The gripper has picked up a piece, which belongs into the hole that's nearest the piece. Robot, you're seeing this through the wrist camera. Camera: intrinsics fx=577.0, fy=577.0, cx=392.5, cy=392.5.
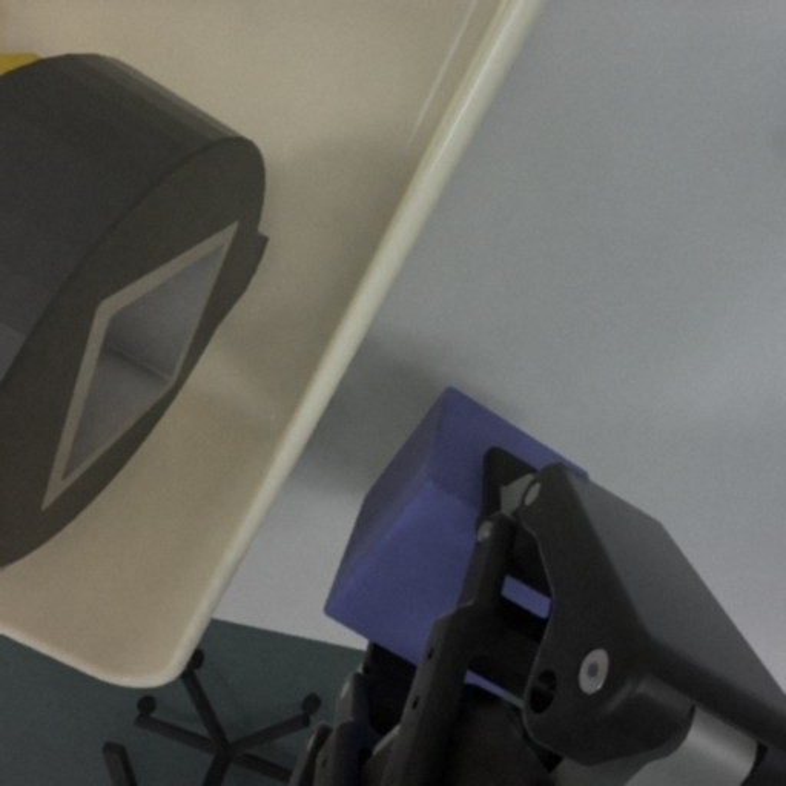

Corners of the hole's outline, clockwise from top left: (109, 315), (224, 242), (170, 380), (60, 483)
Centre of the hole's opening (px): (147, 356)
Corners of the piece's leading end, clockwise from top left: (448, 382), (427, 480), (319, 614), (363, 496)
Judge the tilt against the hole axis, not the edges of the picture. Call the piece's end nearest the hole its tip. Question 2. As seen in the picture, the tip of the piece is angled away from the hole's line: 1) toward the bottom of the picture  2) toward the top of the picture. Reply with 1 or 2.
2
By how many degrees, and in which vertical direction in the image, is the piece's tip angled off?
2° up
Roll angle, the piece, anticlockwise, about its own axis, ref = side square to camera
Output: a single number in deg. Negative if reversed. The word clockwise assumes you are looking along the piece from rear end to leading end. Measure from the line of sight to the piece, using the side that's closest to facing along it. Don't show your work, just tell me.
35
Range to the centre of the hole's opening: 18.7 cm
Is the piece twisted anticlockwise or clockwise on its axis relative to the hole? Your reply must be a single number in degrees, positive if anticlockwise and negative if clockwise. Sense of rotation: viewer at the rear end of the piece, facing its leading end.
-4
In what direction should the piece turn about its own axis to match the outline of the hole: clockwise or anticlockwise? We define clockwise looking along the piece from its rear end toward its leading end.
Anticlockwise
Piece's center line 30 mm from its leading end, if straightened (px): (468, 535)
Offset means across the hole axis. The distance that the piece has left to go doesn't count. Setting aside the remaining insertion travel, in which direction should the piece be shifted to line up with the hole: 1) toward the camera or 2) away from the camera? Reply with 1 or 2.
1
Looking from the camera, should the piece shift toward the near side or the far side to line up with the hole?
Near side
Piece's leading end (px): (388, 490)
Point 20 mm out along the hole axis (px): (207, 389)
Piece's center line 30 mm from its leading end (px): (467, 538)
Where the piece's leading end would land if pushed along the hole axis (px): (150, 355)
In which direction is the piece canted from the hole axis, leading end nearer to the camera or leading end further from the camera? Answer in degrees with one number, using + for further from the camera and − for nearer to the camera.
1
